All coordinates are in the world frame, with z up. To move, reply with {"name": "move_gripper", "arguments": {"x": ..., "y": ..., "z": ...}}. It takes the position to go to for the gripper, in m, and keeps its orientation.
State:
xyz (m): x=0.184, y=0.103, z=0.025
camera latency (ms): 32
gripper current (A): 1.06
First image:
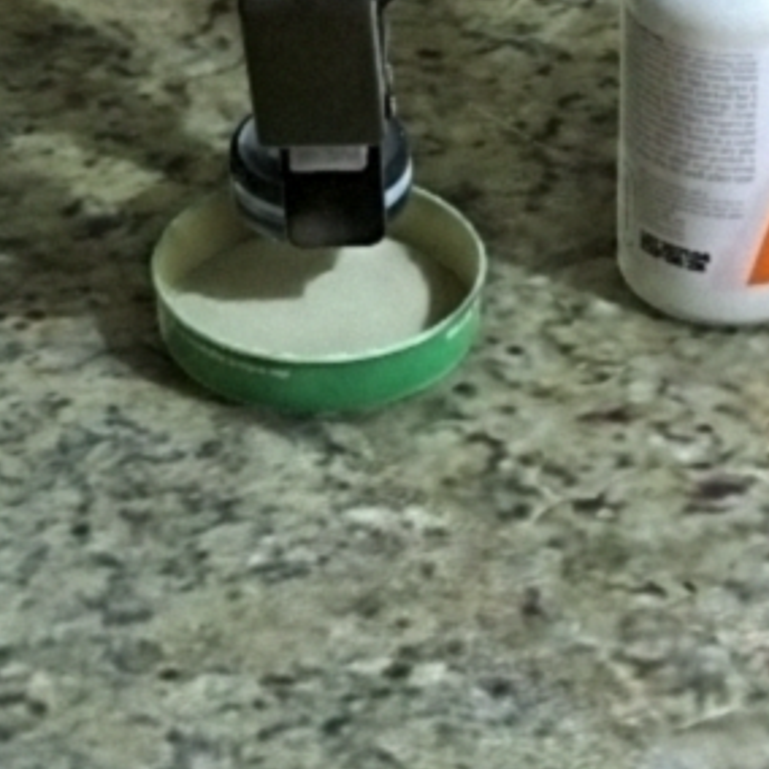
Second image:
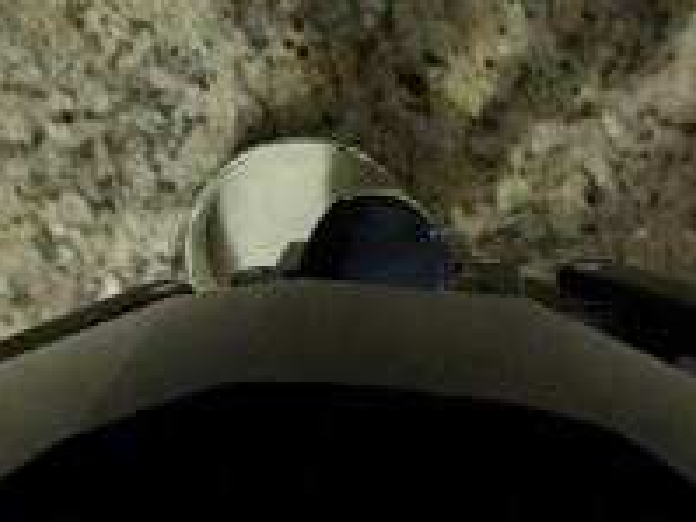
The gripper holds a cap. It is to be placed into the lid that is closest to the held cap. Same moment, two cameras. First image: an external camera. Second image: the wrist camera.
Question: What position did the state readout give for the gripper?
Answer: x=0.184, y=0.103, z=0.025
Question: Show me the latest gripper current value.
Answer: 1.06 A
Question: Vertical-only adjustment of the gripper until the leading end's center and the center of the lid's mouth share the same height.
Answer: {"name": "move_gripper", "arguments": {"x": 0.184, "y": 0.103, "z": 0.021}}
